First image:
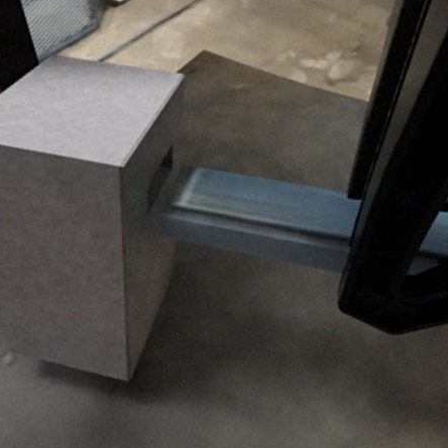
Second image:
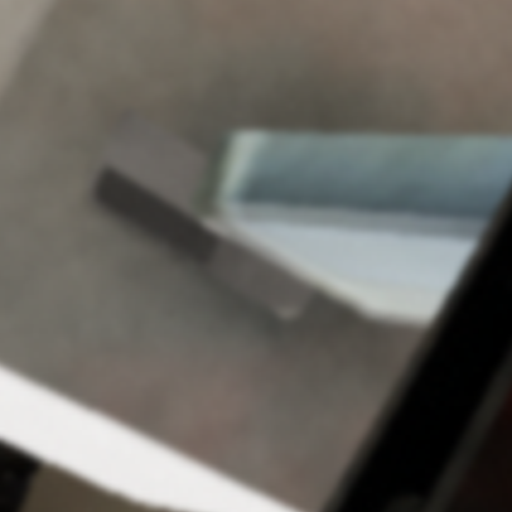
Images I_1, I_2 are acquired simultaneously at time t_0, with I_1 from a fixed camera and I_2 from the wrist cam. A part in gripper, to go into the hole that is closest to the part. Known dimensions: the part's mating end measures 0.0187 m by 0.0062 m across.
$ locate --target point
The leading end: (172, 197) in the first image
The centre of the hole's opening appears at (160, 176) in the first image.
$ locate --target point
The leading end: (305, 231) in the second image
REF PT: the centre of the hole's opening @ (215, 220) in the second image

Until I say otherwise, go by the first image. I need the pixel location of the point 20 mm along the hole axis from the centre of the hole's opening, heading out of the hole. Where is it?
(252, 193)
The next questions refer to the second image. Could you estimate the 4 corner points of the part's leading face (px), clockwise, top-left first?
(222, 131), (413, 249), (381, 323), (183, 210)
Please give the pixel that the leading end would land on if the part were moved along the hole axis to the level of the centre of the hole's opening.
(273, 230)
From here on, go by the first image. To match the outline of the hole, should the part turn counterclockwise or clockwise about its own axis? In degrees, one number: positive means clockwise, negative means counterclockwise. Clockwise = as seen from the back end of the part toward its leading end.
1.7
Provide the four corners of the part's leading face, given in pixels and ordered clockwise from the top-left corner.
(184, 162), (183, 185), (158, 235), (158, 211)
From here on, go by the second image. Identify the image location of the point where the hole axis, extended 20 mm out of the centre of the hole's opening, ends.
(395, 226)
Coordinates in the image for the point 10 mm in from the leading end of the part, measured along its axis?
(395, 239)
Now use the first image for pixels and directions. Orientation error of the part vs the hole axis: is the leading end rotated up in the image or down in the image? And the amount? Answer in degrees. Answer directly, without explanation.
0.3 degrees down
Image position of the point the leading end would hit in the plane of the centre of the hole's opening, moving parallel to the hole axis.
(154, 194)
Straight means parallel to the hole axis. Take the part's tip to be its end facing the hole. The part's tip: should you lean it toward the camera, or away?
toward
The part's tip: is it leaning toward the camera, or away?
away
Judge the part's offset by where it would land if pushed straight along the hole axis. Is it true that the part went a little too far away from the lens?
No
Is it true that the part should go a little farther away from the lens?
Yes
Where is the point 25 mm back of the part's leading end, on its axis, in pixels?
(291, 219)
